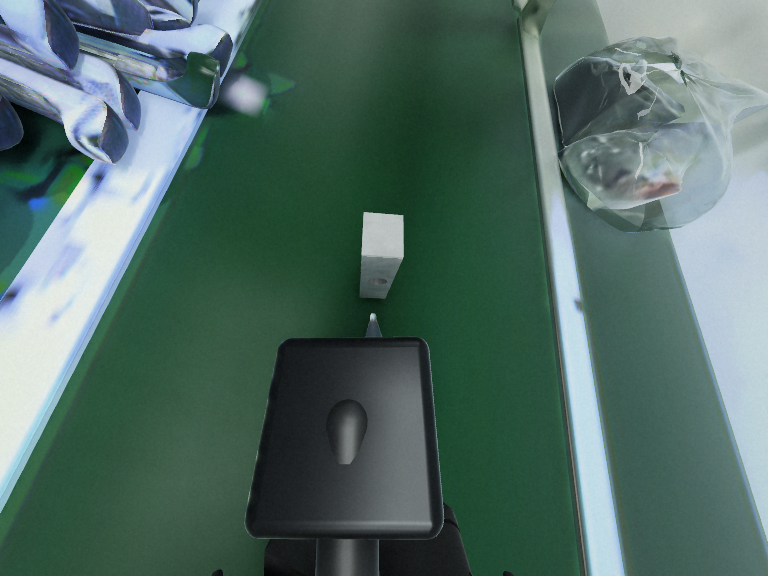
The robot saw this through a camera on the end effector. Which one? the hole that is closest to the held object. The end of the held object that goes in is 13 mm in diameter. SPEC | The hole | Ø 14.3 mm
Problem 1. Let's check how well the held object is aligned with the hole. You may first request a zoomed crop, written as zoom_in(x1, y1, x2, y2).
zoom_in(310, 250, 410, 350)
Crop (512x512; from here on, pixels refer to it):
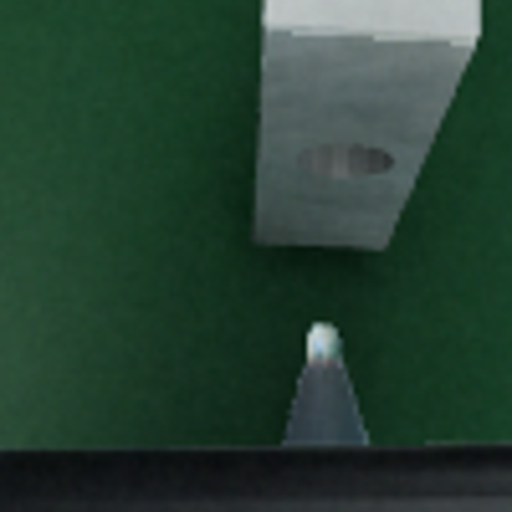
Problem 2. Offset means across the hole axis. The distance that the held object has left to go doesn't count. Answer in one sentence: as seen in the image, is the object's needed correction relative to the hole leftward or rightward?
Its needed correction is rightward.
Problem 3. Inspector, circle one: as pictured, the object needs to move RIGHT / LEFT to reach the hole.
Right
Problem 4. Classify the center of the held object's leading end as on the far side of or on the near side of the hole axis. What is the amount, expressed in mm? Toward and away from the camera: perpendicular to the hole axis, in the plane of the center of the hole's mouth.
Can't tell exactly from this view: probably between 7 mm to the near side and 3 mm to the far side. I'd look again from closer, or from another side.
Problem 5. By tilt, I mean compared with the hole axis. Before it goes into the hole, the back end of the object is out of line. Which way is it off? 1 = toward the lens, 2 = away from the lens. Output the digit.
2
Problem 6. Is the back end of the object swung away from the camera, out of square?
Yes
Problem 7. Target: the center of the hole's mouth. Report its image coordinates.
(344, 161)
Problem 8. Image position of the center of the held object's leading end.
(323, 325)
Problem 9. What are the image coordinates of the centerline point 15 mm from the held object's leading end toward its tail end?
(325, 437)
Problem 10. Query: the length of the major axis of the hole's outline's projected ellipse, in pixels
101 px
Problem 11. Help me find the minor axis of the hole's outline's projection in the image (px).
33 px
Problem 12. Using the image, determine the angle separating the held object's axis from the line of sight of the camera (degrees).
87°
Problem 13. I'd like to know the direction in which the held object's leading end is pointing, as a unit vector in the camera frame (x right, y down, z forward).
[-0.02, -0.99, 0.15]
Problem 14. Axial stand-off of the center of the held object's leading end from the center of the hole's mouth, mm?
24 mm
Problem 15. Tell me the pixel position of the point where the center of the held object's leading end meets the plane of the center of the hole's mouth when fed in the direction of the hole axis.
(328, 162)
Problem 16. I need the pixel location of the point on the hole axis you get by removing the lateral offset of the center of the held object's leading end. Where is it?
(339, 325)
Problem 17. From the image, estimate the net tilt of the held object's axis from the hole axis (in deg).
9°
